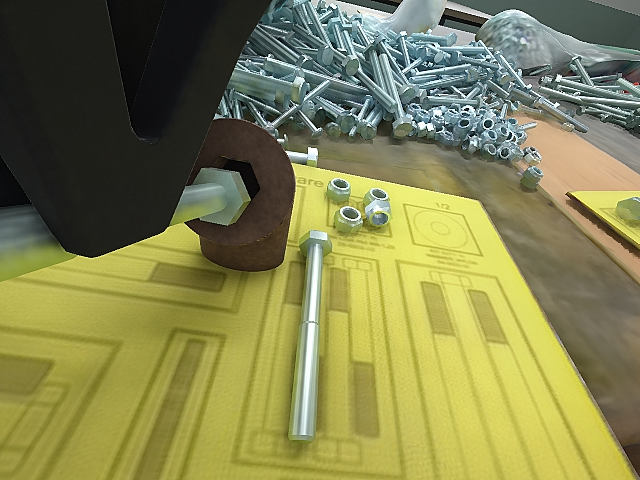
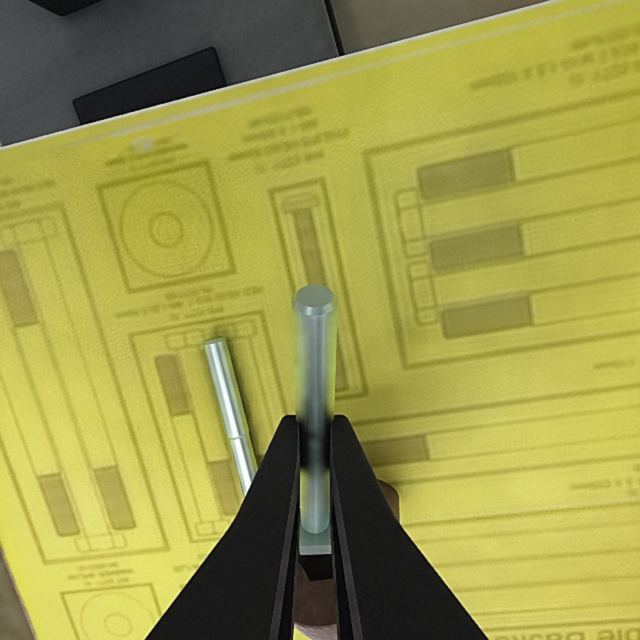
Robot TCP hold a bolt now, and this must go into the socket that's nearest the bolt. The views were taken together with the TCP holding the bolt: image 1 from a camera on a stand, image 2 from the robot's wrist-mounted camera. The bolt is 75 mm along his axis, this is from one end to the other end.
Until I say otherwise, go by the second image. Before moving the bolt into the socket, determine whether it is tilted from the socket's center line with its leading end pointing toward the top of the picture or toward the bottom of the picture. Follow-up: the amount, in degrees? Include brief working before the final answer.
Leading end at (315, 530)
50 mm back along its center line: (314, 399)
If it were straight, that would be at (248, 433)
The difference has a component of 30.8 px toward the top of the picture
At about 4.6 px/mm, that's 30.8 / 4.6 = 6.7 mm
Its rear end leans asin(6.7 / 50) = 8° that way, so its leading end points toward the bottom of the picture
Answer: 8° down

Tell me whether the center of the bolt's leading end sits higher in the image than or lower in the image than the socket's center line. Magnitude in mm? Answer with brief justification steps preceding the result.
Leading end at (315, 530), socket at (321, 550)
Gap along the axis ≈ 5.8 mm
Pushed straight in, it lands at (320, 538)
Its miss has a component of 11.3 px toward the top of the picture
Scale that way ≈ 3.96 px/mm
Offset = 11.3 / 3.96 = 2.9 mm
Answer: 2.9 mm higher

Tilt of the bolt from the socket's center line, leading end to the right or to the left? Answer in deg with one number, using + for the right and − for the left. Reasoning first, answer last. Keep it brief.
Leading end at (315, 530)
50 mm back along its center line: (314, 399)
If it were straight, that would be at (248, 433)
The difference has a component of 62.0 px to the right
At about 5.13 px/mm, that's 62.0 / 5.13 = 12.1 mm
Its rear end leans asin(12.1 / 50) = 14° that way, so its leading end points to the left
Answer: -14
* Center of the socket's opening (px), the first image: (231, 184)
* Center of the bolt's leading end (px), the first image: (225, 194)
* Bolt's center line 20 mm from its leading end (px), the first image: (174, 206)
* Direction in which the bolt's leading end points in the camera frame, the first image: [0.20, -0.26, 0.95]
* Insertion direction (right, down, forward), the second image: [0.24, 0.65, 0.72]
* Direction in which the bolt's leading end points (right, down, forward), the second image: [0.00, 0.76, 0.65]
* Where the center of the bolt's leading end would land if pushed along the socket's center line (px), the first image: (230, 194)
